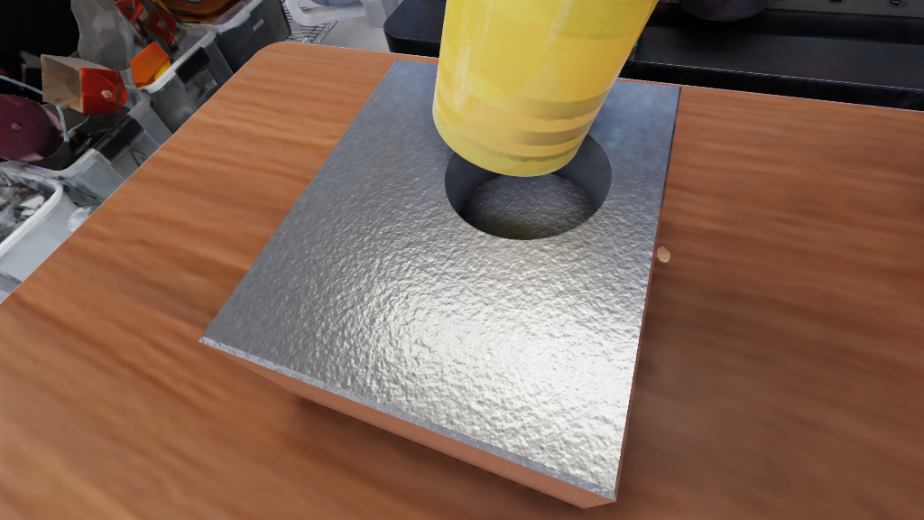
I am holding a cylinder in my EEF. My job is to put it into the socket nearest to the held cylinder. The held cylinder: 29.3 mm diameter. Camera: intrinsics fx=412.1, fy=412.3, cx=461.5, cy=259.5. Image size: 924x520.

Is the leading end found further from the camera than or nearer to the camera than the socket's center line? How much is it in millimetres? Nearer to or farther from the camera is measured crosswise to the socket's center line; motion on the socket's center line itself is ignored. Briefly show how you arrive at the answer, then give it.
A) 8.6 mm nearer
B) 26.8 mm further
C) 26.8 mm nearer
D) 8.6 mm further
Leading end at [506, 122], socket at [525, 172]
Gap along the axis ≈ 5.2 mm
Pushed straight in, it lands at [508, 142]
Its miss has a component of 30.7 px further from the camera
Scale that way ≈ 3.59 px/mm
Offset = 30.7 / 3.59 = 8.6 mm
=> D
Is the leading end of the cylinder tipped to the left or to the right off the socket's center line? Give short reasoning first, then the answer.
Leading end at [506, 122]
20 mm back along its center line: [540, 18]
If it were straight, that would be at [501, 18]
The difference has a component of 39.5 px to the right
At about 6.56 px/mm, that's 39.5 / 6.56 = 6.0 mm
Its upper end leans asin(6.0 / 20) = 17° that way, so its leading end points to the left
=> Left
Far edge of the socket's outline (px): [522, 117]
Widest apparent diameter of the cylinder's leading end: 150 px
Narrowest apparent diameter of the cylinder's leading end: 97 px
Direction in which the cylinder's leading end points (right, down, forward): [-0.17, 0.52, 0.83]
